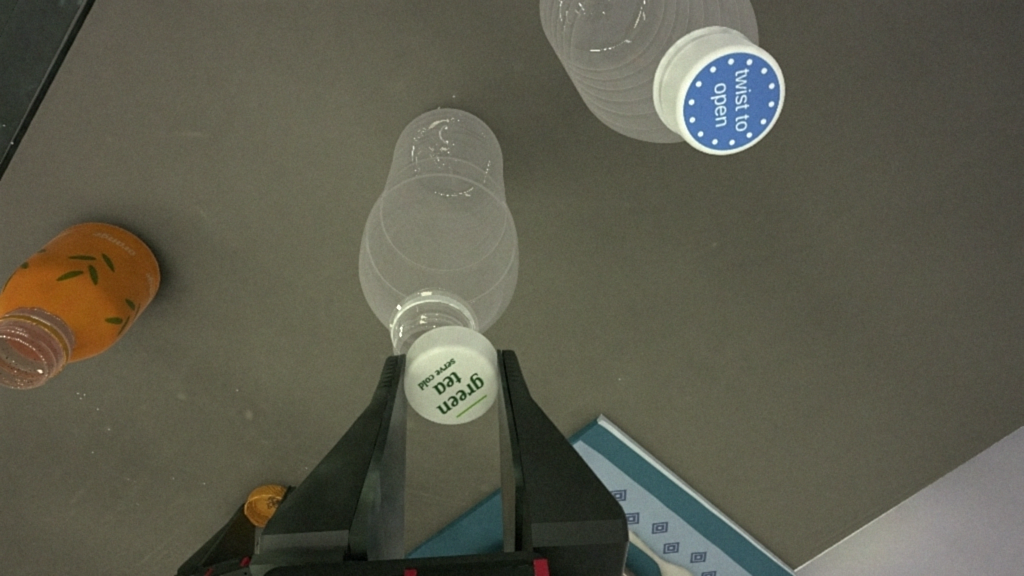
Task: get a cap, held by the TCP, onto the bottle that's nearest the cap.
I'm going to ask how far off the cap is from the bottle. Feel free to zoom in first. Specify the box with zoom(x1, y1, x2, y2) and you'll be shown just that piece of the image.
zoom(370, 260, 590, 480)
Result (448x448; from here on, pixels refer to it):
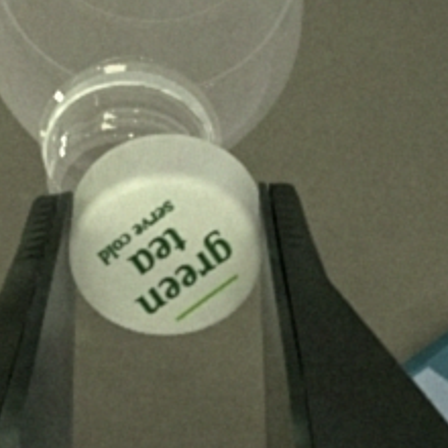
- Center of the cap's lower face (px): (167, 215)
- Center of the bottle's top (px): (125, 196)
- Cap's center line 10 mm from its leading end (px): (166, 251)
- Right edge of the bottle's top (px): (200, 199)
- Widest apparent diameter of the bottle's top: 148 px
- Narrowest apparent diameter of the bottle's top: 118 px
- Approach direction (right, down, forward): [-0.06, -0.51, 0.86]
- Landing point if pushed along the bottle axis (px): (168, 183)
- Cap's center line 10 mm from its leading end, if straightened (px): (166, 255)
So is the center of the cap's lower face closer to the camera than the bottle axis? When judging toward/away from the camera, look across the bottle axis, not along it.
Yes
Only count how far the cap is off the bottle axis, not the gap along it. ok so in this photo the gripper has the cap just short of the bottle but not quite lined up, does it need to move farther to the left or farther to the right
farther to the left
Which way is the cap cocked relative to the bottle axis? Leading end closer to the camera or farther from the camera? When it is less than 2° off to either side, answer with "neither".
Farther
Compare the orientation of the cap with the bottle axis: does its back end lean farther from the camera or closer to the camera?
Closer
